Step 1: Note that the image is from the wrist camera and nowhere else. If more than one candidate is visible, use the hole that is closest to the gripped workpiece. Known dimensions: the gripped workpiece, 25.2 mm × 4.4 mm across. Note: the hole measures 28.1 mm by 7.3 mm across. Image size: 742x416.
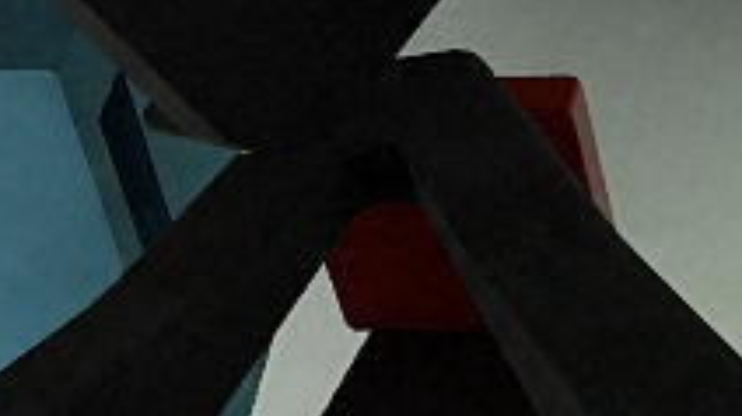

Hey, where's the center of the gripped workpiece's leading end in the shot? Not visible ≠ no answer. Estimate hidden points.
[317, 211]
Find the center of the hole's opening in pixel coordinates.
[148, 209]
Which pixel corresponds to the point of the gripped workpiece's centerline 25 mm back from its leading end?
[601, 211]
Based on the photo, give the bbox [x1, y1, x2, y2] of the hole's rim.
[97, 64, 194, 347]
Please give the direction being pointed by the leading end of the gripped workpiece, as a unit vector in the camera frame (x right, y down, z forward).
[-0.93, 0.05, 0.37]
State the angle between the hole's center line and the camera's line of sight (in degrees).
69.0°
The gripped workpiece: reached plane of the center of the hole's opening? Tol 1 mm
No
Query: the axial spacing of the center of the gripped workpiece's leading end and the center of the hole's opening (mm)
17.2 mm
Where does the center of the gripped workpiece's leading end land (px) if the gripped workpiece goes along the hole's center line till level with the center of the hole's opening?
[132, 212]
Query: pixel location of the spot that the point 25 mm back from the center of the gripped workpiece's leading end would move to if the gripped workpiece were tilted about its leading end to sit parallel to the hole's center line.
[606, 209]
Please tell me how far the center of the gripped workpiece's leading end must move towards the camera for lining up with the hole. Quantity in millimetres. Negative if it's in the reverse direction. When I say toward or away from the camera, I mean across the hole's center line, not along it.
-4.1
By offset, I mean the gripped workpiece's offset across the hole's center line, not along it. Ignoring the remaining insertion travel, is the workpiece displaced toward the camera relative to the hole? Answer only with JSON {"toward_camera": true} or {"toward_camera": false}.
{"toward_camera": true}
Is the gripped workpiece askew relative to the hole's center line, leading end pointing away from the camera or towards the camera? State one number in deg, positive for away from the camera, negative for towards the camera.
5.1
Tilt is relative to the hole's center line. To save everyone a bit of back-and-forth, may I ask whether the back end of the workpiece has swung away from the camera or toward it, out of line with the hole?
Toward
